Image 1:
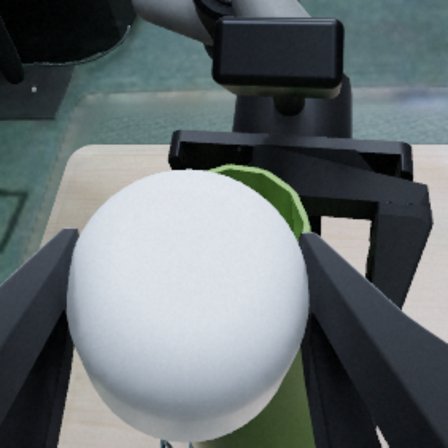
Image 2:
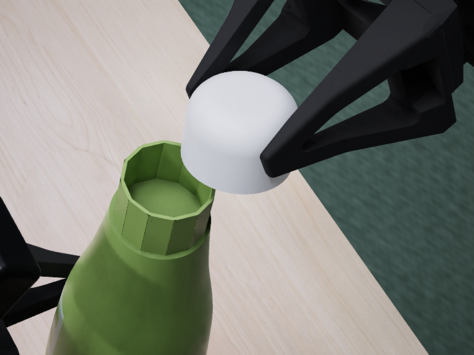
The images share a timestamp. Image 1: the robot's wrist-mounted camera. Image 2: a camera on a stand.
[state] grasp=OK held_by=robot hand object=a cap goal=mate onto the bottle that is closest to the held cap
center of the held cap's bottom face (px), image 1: (186, 318)
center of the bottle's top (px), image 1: (230, 228)
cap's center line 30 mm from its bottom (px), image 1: (190, 259)
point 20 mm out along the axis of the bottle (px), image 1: (219, 181)
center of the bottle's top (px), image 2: (169, 179)
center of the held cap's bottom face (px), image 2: (236, 155)
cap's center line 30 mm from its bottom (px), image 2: (246, 95)
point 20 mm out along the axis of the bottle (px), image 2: (176, 148)
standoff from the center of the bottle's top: 9 mm
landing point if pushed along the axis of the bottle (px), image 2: (232, 168)
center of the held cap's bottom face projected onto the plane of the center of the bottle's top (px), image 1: (193, 334)
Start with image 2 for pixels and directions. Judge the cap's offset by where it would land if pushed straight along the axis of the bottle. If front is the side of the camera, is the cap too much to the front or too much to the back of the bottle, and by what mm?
Too much to the back, 13 mm.
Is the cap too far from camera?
Yes
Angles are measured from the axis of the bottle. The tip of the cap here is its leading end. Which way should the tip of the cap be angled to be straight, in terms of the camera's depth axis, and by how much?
Away from the camera, 11.1°
